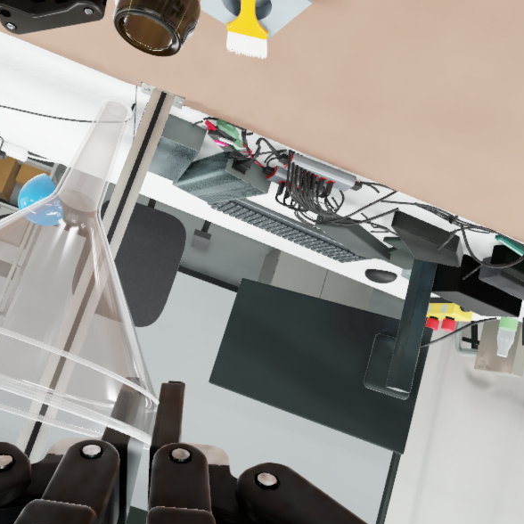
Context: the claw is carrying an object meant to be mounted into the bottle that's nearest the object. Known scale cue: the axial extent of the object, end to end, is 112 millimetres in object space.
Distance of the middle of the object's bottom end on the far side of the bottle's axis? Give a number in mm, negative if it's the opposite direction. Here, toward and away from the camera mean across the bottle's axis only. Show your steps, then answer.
Leading end at (117, 107), bottle at (147, 33)
Gap along the axis ≈ 31.3 mm
Pushed straight in, it lands at (145, 37)
Its miss has a component of 4.1 px further from the camera
Scale that way ≈ 1.38 px/mm
Offset = 4.1 / 1.38 = 3.0 mm
Answer: 3.0
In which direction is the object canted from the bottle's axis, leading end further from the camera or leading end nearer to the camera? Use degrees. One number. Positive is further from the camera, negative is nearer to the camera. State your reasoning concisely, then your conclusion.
If it were straight, the object would be seen about 67° from end-on
It's seen about 53° from end-on
Its rear end leans 67 - 53 = 14° nearer to the camera, so its leading end points further from the camera
Answer: 14
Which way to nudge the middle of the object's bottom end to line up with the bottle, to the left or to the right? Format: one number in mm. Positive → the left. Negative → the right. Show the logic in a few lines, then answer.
Leading end at (117, 107), bottle at (147, 33)
Gap along the axis ≈ 31.3 mm
Pushed straight in, it lands at (145, 37)
Its miss has a component of 0.5 px to the left
Scale that way ≈ 2.63 px/mm
Offset = 0.5 / 2.63 = 0.2 mm
Answer: -0.2
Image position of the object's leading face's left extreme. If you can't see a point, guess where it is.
(102, 100)
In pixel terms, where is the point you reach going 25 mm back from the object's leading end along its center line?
(94, 159)
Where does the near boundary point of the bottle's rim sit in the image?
(152, 20)
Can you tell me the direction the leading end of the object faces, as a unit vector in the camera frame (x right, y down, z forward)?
[0.27, -0.86, 0.42]
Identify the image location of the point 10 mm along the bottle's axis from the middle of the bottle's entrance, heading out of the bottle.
(138, 56)
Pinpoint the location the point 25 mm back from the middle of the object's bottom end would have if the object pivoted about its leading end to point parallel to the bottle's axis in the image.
(93, 166)
